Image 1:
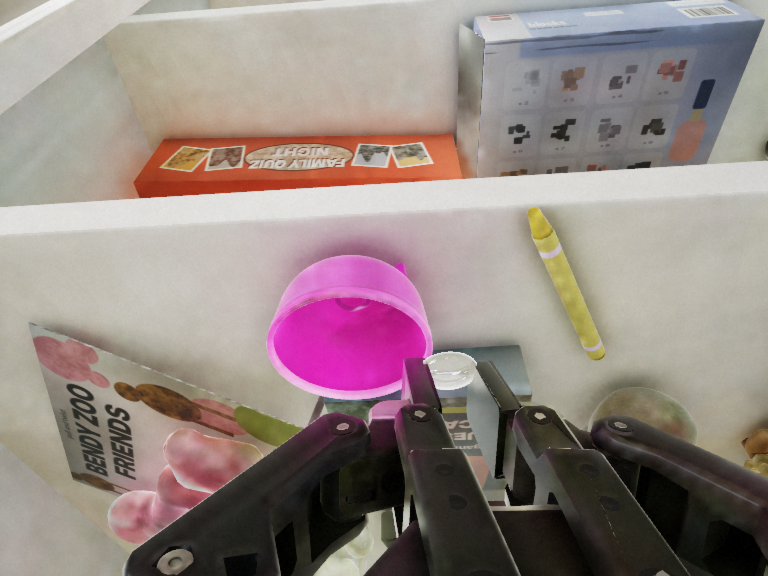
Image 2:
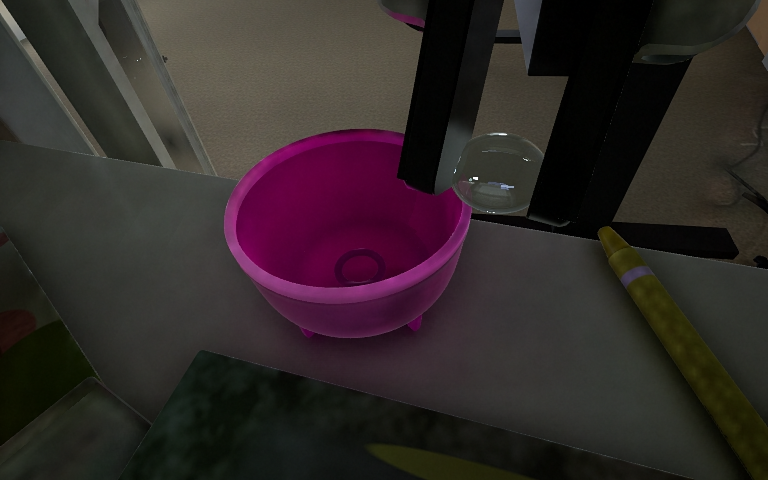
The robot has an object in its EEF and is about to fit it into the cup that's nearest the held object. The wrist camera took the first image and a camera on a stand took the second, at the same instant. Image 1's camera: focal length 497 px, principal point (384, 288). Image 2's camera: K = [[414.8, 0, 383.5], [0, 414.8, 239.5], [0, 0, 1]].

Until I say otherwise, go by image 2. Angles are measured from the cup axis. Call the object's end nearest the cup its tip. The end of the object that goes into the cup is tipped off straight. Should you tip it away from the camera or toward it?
toward

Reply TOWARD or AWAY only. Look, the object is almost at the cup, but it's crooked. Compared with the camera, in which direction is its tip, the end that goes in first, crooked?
AWAY

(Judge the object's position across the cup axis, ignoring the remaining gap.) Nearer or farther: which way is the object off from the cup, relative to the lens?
Nearer

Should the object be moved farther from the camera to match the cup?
Yes

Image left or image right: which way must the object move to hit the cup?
Image left

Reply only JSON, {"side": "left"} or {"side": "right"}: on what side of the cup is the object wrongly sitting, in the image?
{"side": "right"}

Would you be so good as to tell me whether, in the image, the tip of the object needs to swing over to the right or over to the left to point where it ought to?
It needs to swing 3° over to the left.

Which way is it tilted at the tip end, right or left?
right

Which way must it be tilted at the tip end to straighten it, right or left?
left
